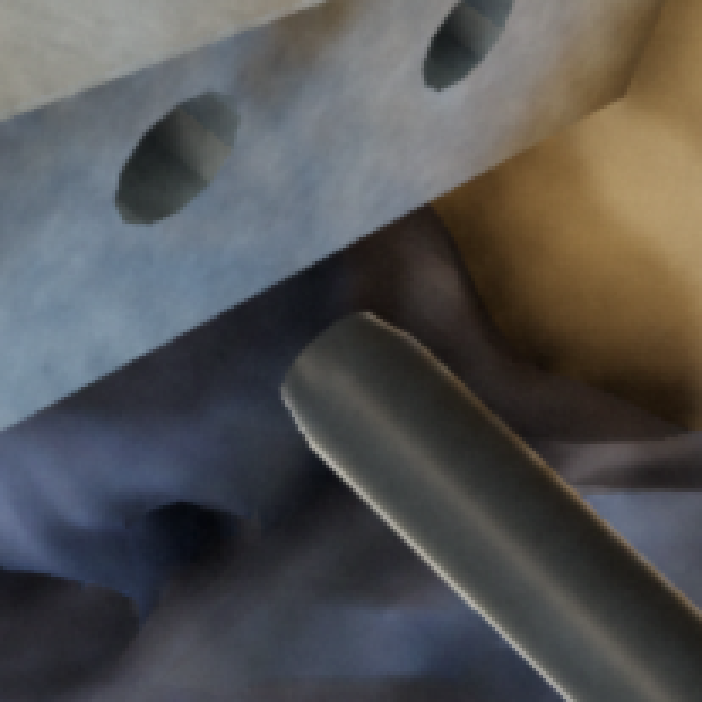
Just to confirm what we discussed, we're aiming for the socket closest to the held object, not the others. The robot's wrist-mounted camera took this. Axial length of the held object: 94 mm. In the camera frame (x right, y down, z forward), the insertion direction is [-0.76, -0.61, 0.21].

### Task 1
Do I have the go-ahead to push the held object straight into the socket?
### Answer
Not yet. Tilt the held object's back end 4 degrees up in the image, pivoting on its leading end. Shift the held object 4.2 mm up in the image and 1.9 mm towards the camera. Then slide it straight in.
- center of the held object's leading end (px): (326, 357)
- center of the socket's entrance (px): (179, 159)
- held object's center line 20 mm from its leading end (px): (512, 538)
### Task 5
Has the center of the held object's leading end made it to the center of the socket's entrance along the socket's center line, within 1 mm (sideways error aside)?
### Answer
no
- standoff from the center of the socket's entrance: 18.9 mm
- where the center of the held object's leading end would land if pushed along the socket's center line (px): (151, 208)
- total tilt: 4 degrees
